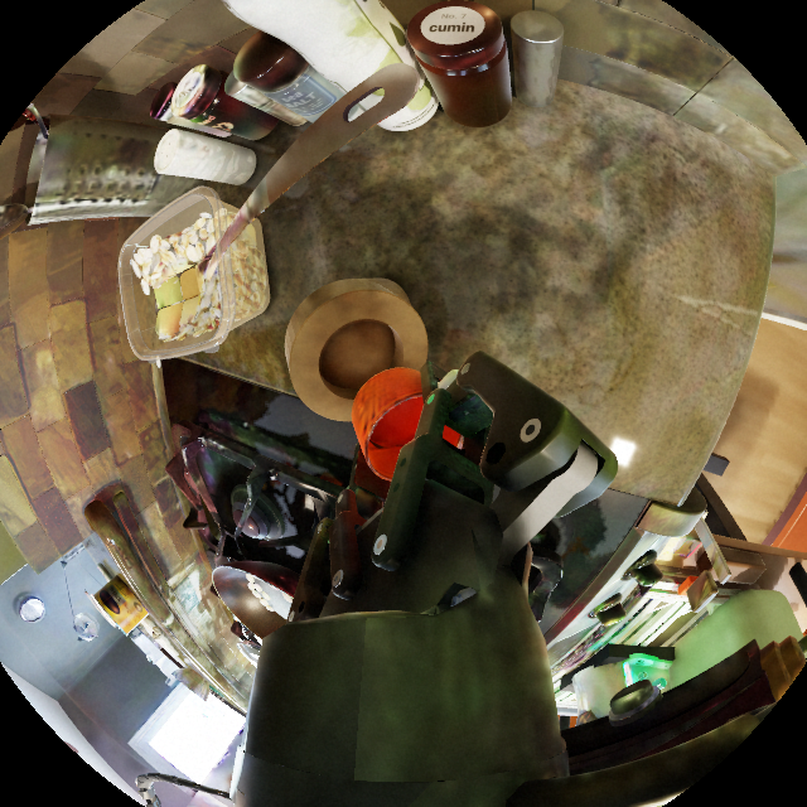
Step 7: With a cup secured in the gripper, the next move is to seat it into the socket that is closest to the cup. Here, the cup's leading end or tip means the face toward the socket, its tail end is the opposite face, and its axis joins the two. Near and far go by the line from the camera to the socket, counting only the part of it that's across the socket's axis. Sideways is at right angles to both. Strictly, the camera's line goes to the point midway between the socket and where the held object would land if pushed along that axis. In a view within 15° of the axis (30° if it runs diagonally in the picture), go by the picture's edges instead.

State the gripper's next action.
Swing the cup's tail end 4.3 degrees away from the camera, pivoting on its leading end. Move the cup 22 mm toward the camera. Then guide it straight in.
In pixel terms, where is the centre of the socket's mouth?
(362,361)
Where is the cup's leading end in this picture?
(394,407)
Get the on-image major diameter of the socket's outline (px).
89
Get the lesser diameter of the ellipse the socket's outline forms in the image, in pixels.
76
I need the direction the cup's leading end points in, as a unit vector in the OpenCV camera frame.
[-0.36, -0.48, 0.80]
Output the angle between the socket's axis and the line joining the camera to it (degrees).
30.9
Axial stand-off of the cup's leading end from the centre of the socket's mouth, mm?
25 mm
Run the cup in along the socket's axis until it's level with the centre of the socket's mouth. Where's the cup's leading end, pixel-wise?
(379,386)
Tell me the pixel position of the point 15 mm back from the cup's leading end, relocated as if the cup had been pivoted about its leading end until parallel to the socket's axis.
(404,422)
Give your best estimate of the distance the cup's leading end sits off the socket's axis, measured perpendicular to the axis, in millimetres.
22
